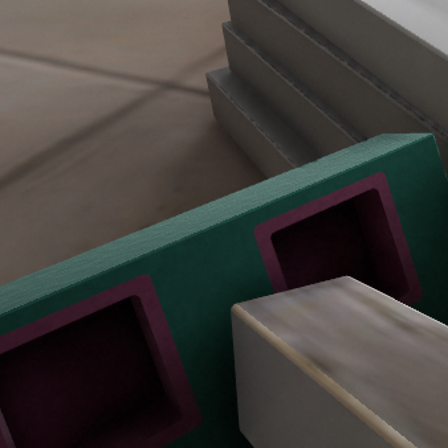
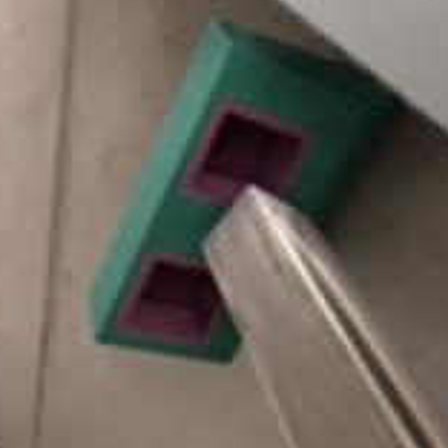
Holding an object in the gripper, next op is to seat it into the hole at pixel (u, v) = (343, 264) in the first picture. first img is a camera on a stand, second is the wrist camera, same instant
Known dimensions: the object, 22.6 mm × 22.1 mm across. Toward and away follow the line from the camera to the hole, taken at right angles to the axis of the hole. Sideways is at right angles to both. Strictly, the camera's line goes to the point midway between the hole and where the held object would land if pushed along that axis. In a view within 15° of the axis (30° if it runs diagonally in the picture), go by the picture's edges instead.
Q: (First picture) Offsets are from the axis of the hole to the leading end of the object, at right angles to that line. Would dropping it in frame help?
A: No
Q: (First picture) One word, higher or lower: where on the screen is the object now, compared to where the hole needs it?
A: lower
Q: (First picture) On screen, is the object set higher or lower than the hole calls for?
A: lower
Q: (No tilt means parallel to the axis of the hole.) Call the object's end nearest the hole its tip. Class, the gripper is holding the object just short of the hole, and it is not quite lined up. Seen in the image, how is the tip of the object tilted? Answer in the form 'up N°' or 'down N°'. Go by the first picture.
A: up 3°
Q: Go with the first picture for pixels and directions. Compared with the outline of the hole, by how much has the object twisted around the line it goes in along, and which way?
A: Clockwise, 13°.
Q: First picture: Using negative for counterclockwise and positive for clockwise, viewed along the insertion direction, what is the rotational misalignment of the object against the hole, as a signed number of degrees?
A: +13°
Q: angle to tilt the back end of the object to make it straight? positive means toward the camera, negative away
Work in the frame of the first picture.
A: +3°
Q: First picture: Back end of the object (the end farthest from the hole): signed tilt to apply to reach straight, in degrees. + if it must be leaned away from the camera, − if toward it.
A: -3°
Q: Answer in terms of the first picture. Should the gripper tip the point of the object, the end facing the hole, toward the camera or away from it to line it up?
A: Away from it
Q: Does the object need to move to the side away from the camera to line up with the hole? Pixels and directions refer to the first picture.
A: Yes
